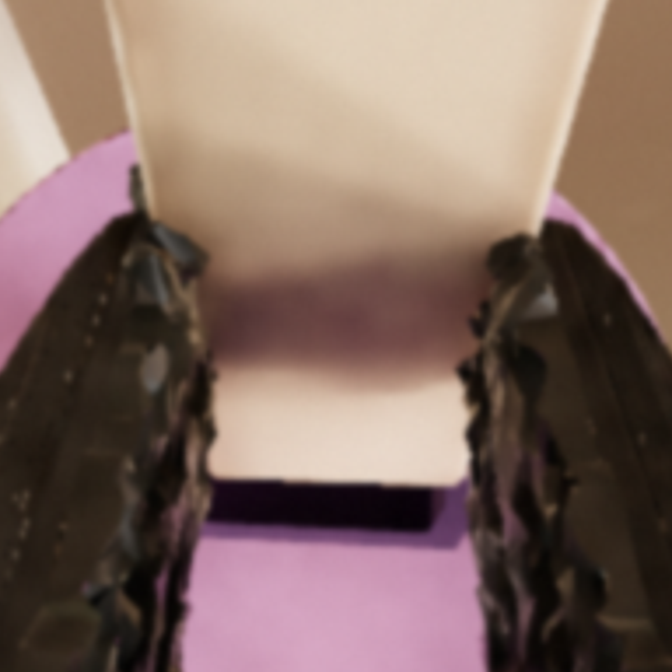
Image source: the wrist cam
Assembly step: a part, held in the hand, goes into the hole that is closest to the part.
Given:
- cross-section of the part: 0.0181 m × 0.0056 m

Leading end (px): [335, 439]
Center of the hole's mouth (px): [285, 447]
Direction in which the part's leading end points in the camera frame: [0.02, 0.54, 0.84]
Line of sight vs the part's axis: 16°
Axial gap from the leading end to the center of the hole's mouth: 11.2 mm
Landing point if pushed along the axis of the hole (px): [336, 484]
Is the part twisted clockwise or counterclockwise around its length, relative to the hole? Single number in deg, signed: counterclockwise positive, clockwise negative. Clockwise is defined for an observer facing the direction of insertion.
1
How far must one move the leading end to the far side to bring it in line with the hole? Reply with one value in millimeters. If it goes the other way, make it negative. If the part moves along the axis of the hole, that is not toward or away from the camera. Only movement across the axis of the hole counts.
3.0
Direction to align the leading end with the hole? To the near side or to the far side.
Far side
